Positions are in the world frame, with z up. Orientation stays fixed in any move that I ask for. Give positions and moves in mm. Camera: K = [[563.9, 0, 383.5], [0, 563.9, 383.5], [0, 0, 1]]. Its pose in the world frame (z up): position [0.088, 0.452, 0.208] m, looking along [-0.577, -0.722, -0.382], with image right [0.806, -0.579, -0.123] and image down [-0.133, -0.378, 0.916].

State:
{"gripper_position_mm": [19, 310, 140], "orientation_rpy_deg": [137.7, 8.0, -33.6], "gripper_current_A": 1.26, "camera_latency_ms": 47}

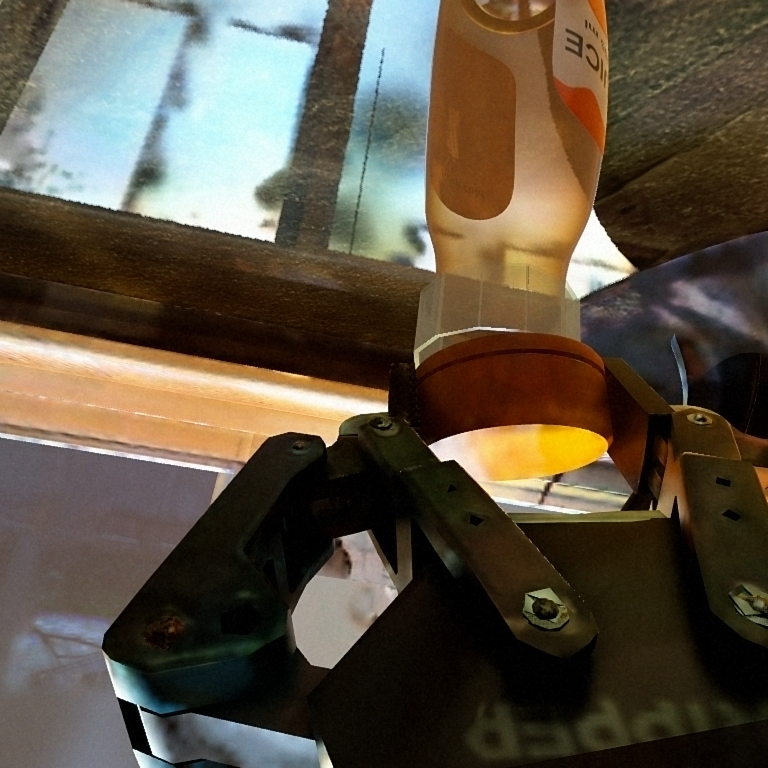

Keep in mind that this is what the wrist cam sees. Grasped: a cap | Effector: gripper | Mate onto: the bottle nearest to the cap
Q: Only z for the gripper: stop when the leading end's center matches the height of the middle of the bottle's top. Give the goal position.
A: [19, 310, 136]
